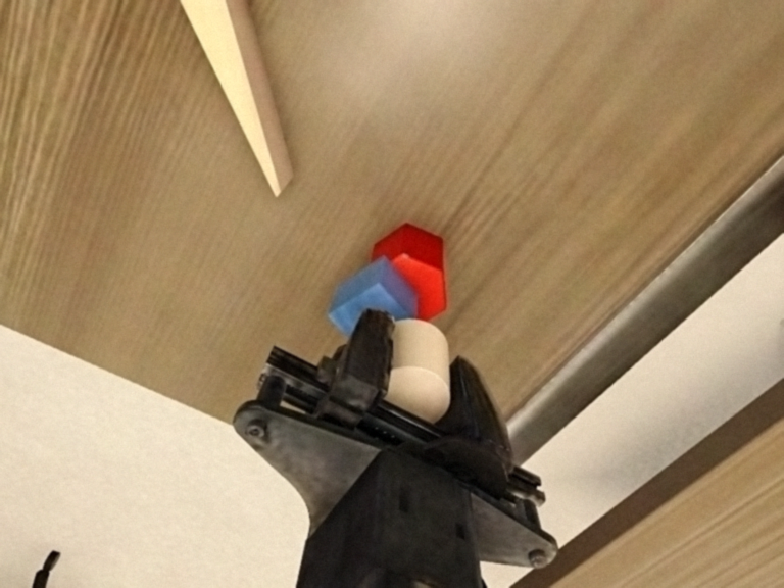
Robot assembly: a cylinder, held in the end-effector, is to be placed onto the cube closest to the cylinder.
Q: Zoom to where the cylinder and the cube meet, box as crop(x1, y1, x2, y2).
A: crop(250, 180, 540, 470)
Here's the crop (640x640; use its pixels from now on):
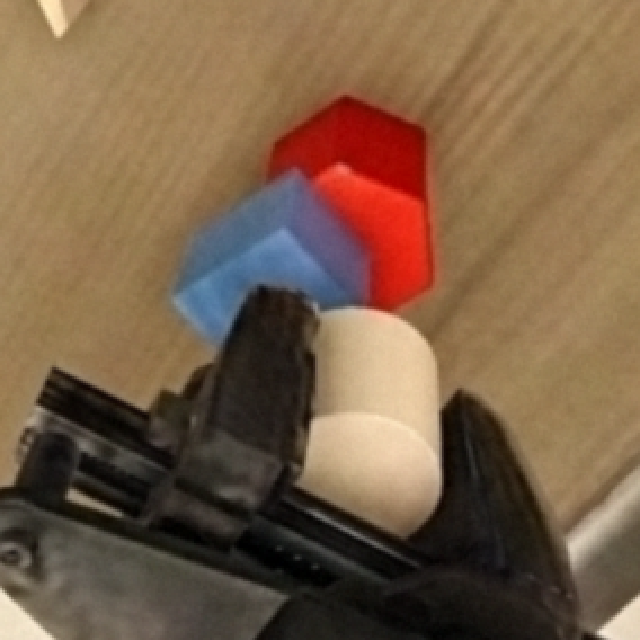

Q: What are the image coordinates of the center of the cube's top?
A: x=268, y=312

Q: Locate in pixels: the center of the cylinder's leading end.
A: x=354, y=374

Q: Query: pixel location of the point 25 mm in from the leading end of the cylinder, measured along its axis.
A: x=347, y=468

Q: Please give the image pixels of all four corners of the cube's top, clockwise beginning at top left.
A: x=166, y=301, x=284, y=224, x=369, y=324, x=252, y=393

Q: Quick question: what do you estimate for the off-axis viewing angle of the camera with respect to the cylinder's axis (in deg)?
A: 37 deg

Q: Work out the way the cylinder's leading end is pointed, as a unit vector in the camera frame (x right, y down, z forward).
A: [0.07, -0.51, 0.86]

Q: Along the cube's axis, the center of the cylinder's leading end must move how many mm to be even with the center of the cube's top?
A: 29 mm

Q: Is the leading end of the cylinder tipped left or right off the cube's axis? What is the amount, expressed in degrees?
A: 0 deg

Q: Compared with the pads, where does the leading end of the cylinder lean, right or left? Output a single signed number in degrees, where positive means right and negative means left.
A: 0

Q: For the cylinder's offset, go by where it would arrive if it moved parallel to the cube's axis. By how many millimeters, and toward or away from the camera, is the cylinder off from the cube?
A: 8 mm toward the camera.
